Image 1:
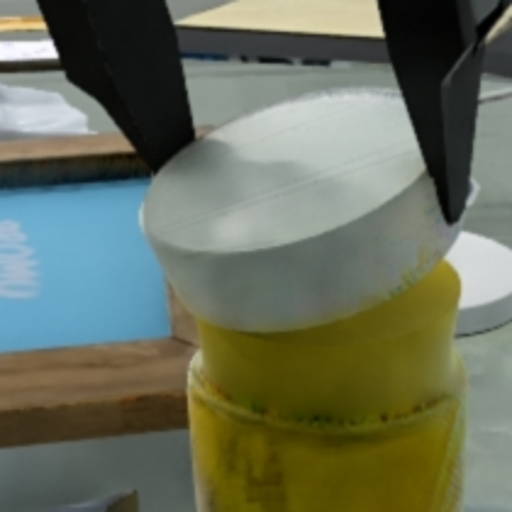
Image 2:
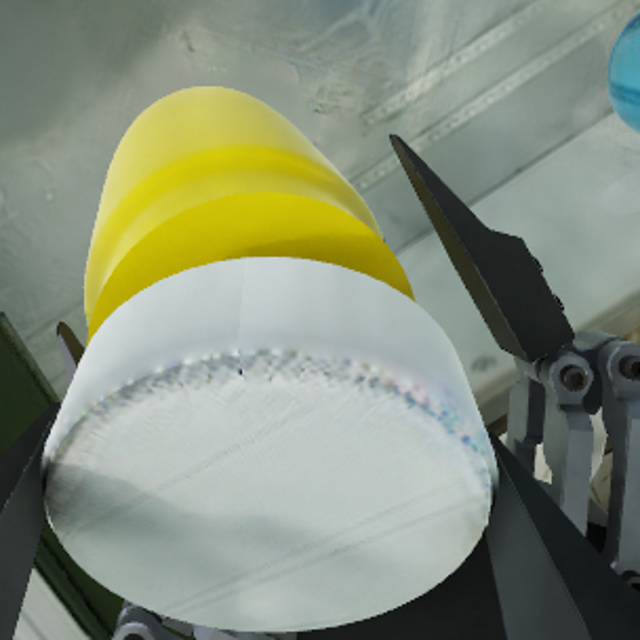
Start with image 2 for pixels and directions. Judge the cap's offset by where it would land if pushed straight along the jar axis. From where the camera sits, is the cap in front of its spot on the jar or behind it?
behind

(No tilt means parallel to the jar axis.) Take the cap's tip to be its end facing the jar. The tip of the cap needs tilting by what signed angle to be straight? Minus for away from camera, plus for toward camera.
-12°

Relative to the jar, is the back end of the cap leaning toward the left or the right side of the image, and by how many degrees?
Toward the left side, 13 degrees

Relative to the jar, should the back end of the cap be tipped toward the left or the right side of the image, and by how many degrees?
Toward the right side, 13 degrees

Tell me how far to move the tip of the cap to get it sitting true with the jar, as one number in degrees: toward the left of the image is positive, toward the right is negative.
13°
